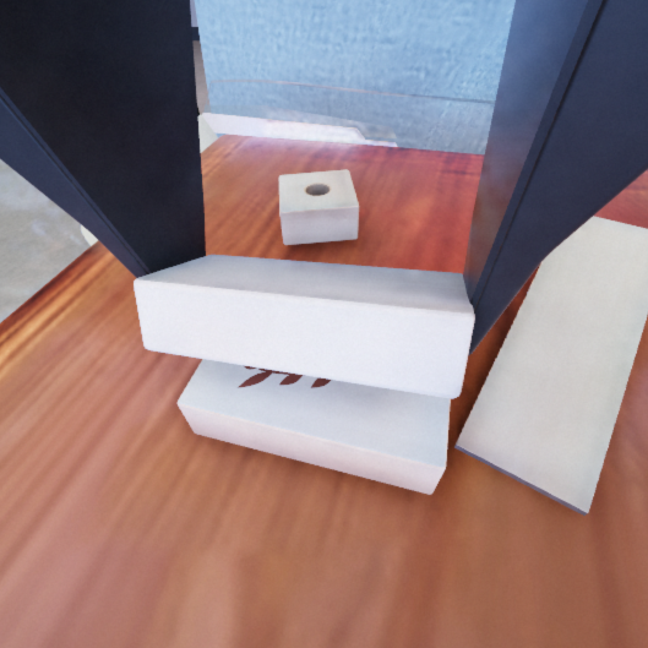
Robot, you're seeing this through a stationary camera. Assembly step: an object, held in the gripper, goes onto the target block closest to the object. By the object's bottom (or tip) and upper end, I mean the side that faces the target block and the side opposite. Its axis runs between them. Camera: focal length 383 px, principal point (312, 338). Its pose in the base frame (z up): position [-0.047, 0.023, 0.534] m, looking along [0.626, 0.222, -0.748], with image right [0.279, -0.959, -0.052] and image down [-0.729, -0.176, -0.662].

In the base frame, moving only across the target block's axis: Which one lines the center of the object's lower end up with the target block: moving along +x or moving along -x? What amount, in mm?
+x, 0.1 mm

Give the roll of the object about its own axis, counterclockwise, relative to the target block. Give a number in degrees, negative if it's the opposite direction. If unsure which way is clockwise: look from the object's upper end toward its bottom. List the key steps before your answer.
Across its bottom, its midline runs from (183, 327) to (457, 364)
Matched to the target block, that would run from (182, 327) to (457, 363)
So it's rolled about 1° clockwise
Answer: -1

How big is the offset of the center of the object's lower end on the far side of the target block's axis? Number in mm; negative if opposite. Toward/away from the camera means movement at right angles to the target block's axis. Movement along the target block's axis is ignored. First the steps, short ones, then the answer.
Bottom at (306, 343), target block at (317, 378)
Gap along the axis ≈ 12.3 mm
Pushed straight on, it lands at (309, 377)
Its miss has a component of 2.2 px farther from the camera
Scale that way ≈ 3.41 px/mm
Offset = 2.2 / 3.41 = 0.6 mm
Answer: 0.6

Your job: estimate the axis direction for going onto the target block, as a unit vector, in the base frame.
[0.00, 0.00, -1.00]

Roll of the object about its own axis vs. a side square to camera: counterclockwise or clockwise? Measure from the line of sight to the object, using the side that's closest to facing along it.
Clockwise

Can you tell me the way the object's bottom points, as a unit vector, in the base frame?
[-0.44, -0.06, -0.90]

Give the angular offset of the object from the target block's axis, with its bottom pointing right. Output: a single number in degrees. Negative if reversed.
-5

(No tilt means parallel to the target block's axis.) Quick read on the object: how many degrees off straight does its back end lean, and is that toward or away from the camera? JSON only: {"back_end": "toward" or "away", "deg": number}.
{"back_end": "away", "deg": 26}

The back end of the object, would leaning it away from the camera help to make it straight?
No

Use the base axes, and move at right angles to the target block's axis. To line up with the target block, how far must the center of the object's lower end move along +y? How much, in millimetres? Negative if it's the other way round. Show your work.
Move right ≈ 1.9 mm, along [0.34, -0.94, 0.00]
Move farther from the camera ≈ -0.7 mm, along [0.94, 0.34, 0.00]
y: 1.9 × -0.94 + -0.7 × 0.34 = -2.0 mm
Answer: -2.0
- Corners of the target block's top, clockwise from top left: (227, 314), (454, 355), (447, 471), (173, 404)
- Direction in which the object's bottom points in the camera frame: [-0.01, 0.92, 0.38]
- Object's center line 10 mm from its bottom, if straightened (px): (303, 310)
